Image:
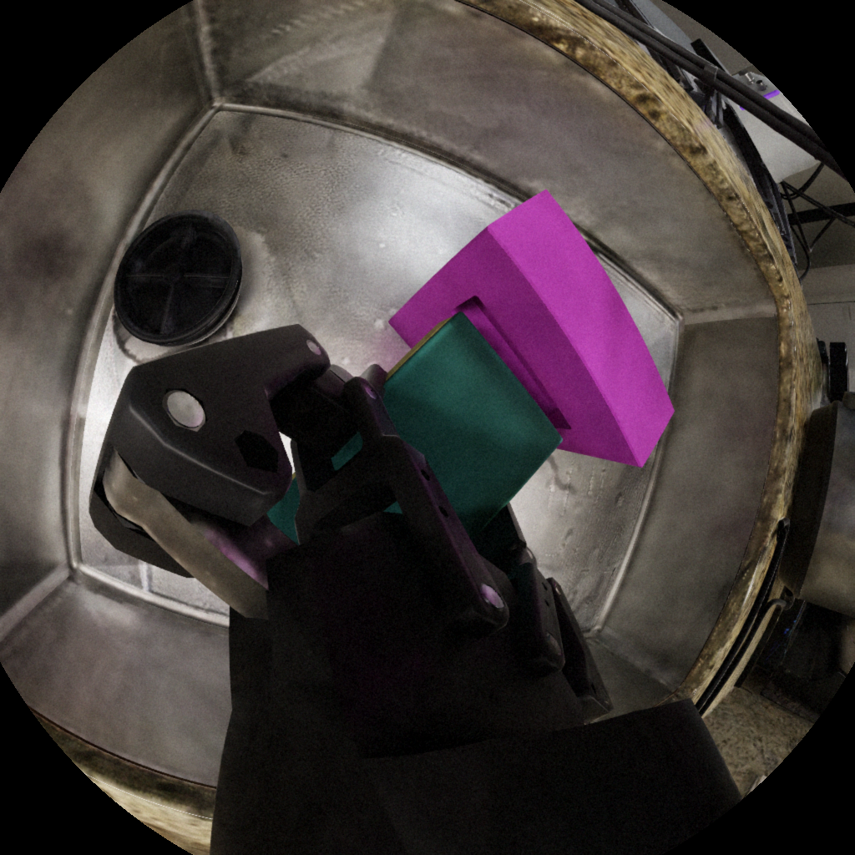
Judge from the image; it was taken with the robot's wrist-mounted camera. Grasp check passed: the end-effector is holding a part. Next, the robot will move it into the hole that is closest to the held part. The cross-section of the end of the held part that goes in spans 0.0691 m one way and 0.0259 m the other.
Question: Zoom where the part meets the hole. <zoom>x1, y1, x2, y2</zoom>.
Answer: <zoom>380, 160, 680, 460</zoom>
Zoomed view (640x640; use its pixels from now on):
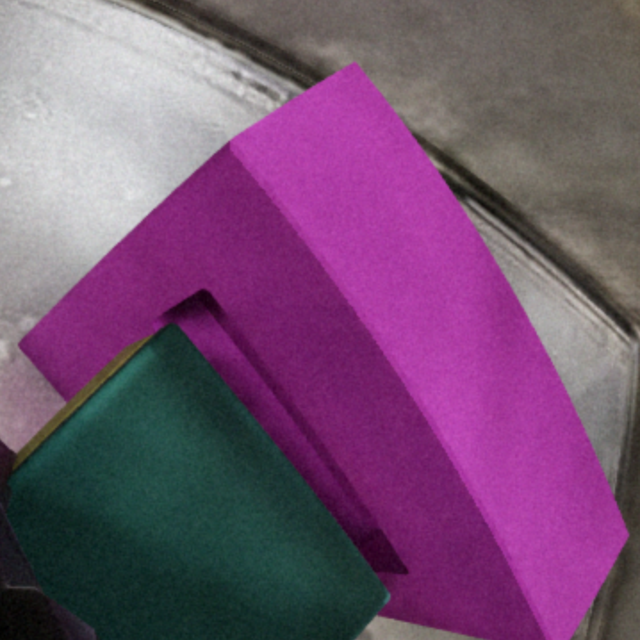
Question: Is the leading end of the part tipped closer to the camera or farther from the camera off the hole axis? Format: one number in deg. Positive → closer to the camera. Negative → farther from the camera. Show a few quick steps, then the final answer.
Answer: If it were straight, the part would be seen about 65° from end-on
It's seen about 71° from end-on
Its back end leans 71 - 65 = 6° farther from the camera, so its leading end points closer to the camera
Answer: 6
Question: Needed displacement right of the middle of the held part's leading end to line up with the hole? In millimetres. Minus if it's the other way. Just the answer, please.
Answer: -0.1
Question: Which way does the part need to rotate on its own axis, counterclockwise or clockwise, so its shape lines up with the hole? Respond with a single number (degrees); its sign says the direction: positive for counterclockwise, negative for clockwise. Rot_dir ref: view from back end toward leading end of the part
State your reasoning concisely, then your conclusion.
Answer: Across its leading end, its midline runs from x=149, y=329 to x=361, y=583
Matched to the hole, that would run from x=149, y=330 to x=362, y=583
So it's rolled about 1° clockwise
Answer: 1
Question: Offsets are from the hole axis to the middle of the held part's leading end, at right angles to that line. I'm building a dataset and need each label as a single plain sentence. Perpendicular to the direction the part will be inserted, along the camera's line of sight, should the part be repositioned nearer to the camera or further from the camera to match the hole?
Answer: It should be repositioned further from the camera.
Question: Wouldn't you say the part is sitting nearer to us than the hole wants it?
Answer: Yes
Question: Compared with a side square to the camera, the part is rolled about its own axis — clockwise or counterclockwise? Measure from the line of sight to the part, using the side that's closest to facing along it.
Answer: Clockwise
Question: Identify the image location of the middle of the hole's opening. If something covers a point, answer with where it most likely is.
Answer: x=283, y=445
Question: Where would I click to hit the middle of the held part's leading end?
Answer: x=266, y=464
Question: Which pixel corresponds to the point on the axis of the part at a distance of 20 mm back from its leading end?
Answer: x=197, y=538
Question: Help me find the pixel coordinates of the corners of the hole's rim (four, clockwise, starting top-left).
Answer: x=146, y=321, x=205, y=286, x=413, y=576, x=335, y=566
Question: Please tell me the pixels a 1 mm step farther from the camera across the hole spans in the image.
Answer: 2.3
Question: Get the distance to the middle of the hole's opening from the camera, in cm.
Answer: 14.4 cm
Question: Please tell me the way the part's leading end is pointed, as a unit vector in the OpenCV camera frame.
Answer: [0.69, -0.72, 0.07]
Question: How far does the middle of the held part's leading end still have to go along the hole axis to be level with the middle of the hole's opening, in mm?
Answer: 6.3 mm
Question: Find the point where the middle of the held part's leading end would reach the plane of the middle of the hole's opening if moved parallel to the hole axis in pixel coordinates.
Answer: x=286, y=443
